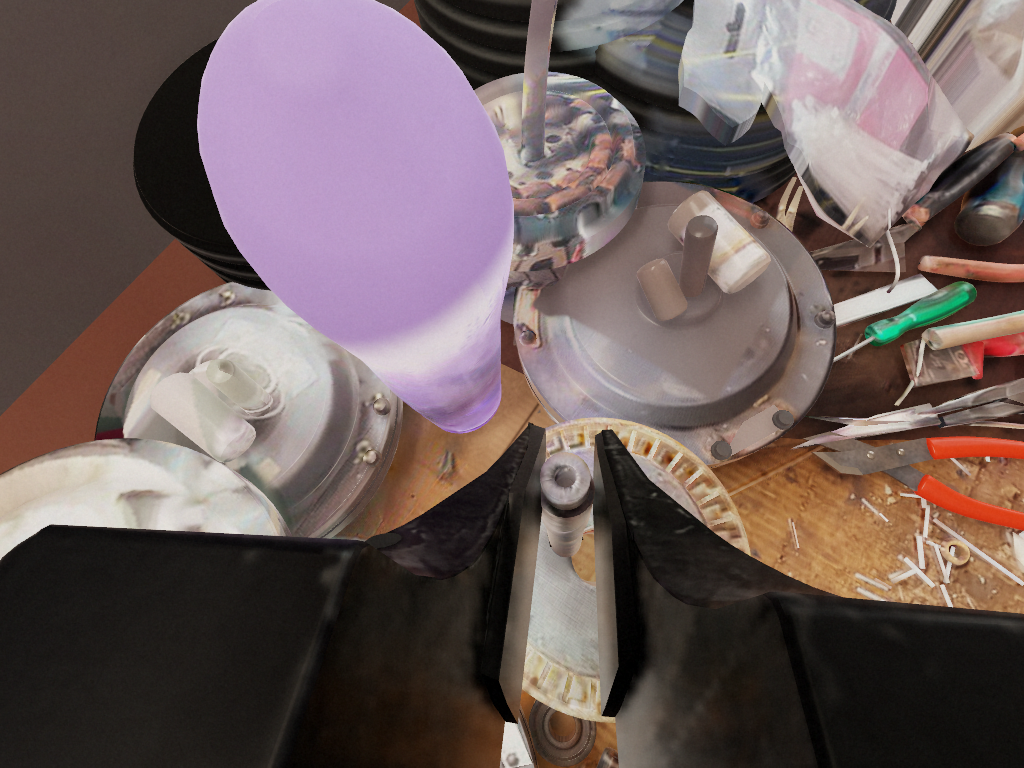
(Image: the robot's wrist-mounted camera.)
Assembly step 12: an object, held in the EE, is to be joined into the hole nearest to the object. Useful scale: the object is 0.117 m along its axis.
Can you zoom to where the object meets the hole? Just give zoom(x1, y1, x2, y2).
zoom(430, 380, 680, 630)
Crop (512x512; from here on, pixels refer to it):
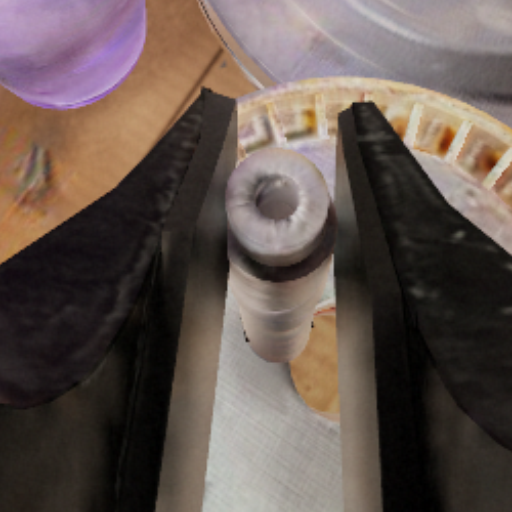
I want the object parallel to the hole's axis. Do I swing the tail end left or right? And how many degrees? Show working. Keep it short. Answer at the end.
Leading end at (276, 329)
50 mm back along its center line: (276, 292)
If it were straight, that would be at (278, 318)
The difference has a component of 0.9 px left
At about 5.81 px/mm, that's 0.9 / 5.81 = 0.2 mm
Its tail end leans asin(0.2 / 50) = 0° that way
Final answer: 0°
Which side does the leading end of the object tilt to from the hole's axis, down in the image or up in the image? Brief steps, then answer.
Leading end at (276, 329)
50 mm back along its center line: (276, 292)
If it were straight, that would be at (278, 318)
The difference has a component of 26.8 px up in the image
At about 6.01 px/mm, that's 26.8 / 6.01 = 4.5 mm
Its tail end leans asin(4.5 / 50) = 5° that way, so its leading end points down in the image
Final answer: Down
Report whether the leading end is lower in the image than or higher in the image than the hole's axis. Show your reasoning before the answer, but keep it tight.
Leading end at (276, 329), hole at (353, 360)
Gap along the axis ≈ 1.7 mm
Pushed straight in, it lands at (276, 330)
Its miss has a component of 30.1 px up in the image
Scale that way ≈ 4.84 px/mm
Offset = 30.1 / 4.84 = 6.2 mm
Final answer: Higher
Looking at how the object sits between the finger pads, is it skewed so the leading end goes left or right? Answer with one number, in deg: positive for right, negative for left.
1
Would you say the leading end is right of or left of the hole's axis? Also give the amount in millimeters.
Left, 16.2 mm
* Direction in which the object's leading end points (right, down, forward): [0.10, 0.41, 0.91]
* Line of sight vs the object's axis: 7°
